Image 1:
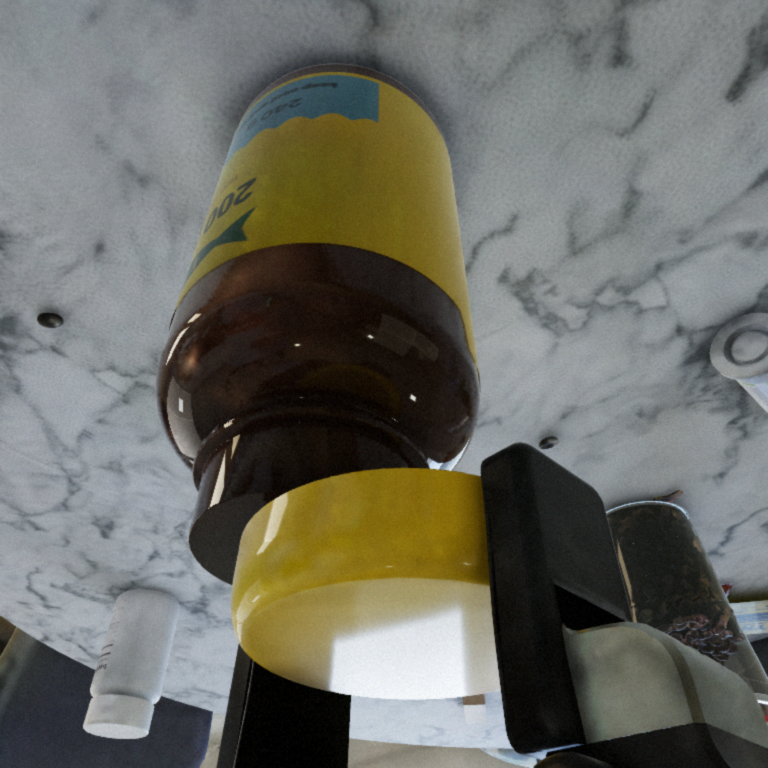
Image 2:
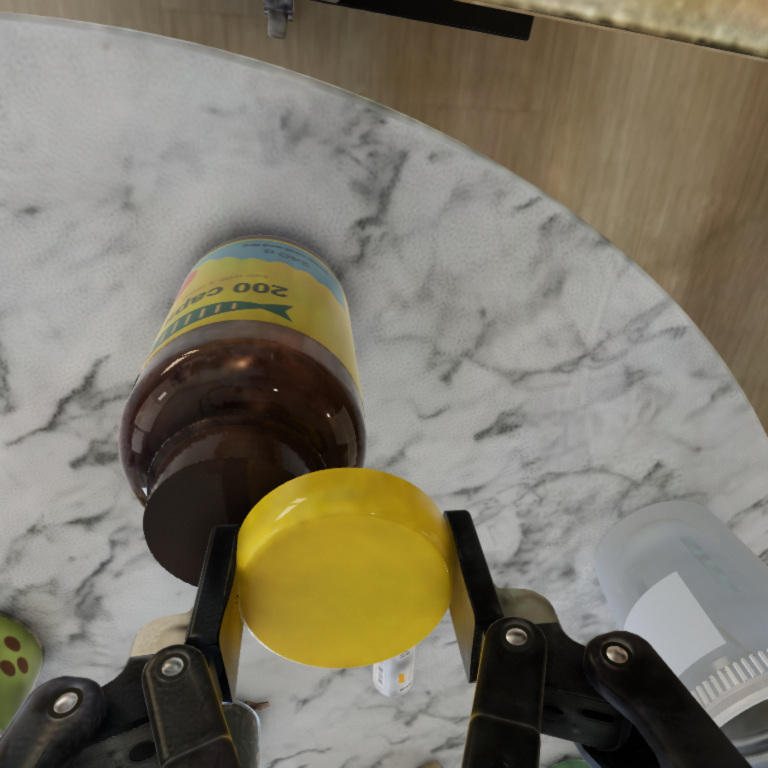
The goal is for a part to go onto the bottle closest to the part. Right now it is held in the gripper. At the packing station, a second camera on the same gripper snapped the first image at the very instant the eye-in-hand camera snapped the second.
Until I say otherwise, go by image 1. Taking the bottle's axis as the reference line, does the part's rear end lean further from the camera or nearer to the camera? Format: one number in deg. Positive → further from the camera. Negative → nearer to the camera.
0
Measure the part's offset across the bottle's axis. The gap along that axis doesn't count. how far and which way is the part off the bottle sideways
18.7 mm right
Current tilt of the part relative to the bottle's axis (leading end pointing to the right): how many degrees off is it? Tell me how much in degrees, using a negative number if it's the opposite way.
1
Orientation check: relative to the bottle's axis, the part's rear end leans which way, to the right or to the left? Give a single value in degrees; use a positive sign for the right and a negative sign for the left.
-1
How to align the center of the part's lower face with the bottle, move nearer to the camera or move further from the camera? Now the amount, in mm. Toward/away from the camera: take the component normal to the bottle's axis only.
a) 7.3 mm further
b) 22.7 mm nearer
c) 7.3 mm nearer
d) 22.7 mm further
d
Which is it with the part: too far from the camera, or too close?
Too close to the camera, 22.7 mm.
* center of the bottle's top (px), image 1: (307, 553)
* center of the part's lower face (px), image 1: (406, 560)
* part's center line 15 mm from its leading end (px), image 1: (407, 650)
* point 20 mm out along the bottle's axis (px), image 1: (298, 651)
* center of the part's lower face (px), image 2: (344, 554)
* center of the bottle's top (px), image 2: (235, 530)
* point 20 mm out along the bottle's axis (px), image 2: (227, 584)
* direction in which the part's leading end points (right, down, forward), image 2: [-0.10, -0.47, 0.88]
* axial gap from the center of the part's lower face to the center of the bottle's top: 12.5 mm
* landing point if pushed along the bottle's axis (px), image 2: (341, 522)
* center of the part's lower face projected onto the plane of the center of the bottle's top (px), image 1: (405, 498)
